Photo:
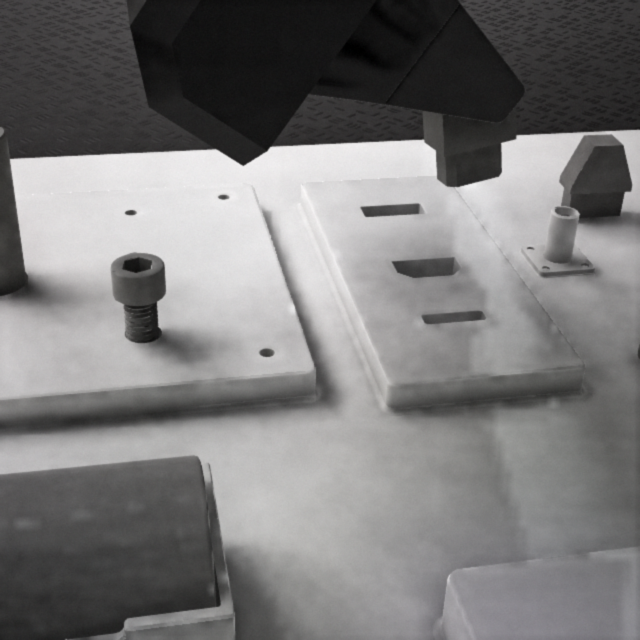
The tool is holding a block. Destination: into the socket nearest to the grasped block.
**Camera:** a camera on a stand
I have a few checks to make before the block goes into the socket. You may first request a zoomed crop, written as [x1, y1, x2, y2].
[320, 120, 580, 380]
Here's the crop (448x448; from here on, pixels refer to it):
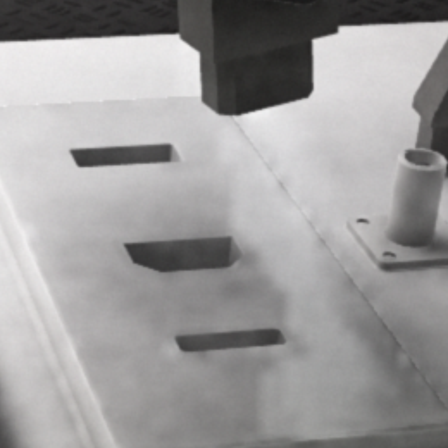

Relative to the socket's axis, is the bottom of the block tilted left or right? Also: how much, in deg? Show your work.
Bottom at [260, 98]
10 mm back along its center line: [258, 37]
If it were straight, that would be at [267, 37]
The difference has a component of 8.9 px left
At about 6.62 px/mm, that's 8.9 / 6.62 = 1.3 mm
Its top leans asin(1.3 / 10) = 7° that way, so its bottom points right
Final answer: right, 7 degrees

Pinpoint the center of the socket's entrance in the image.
[186, 253]

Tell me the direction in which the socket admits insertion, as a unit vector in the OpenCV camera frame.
[-0.03, 0.85, 0.52]

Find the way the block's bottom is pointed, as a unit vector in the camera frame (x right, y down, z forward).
[0.10, 0.85, 0.51]

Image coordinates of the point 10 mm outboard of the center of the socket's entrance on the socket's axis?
[191, 199]

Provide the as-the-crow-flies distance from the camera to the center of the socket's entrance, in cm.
29.2 cm

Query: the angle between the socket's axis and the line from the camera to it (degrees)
62 degrees

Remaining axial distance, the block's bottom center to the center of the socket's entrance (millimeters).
27.9 mm

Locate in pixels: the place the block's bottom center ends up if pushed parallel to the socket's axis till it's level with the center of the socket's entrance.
[242, 255]

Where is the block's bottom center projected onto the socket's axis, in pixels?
[201, 96]
